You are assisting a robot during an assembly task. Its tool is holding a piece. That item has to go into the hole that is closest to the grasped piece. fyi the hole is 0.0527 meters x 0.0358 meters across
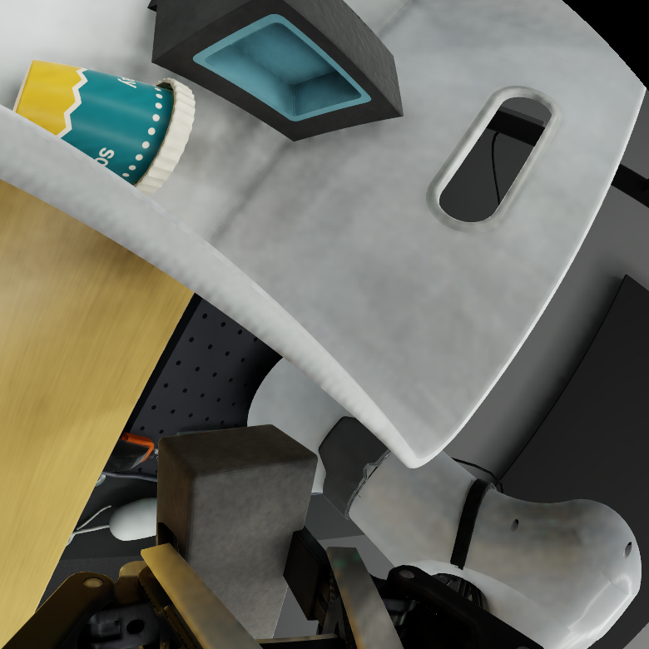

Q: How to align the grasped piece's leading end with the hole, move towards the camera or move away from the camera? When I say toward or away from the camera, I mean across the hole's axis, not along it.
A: Towards
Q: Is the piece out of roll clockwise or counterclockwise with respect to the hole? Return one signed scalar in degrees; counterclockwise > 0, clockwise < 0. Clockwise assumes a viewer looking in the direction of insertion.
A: 17
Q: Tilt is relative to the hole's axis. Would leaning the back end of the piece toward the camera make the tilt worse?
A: No
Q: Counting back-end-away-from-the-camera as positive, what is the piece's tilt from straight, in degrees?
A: 14 degrees
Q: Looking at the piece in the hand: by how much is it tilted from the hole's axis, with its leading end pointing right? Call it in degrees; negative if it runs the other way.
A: 1
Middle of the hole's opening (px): (287, 75)
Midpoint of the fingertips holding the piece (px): (229, 544)
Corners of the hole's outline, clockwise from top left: (201, 60), (278, 20), (364, 97), (292, 117)
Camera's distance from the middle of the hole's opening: 18.7 cm
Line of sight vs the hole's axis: 51°
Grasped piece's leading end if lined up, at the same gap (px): (273, 451)
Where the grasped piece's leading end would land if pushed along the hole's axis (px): (255, 82)
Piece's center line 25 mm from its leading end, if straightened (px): (231, 512)
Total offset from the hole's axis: 13.4 mm
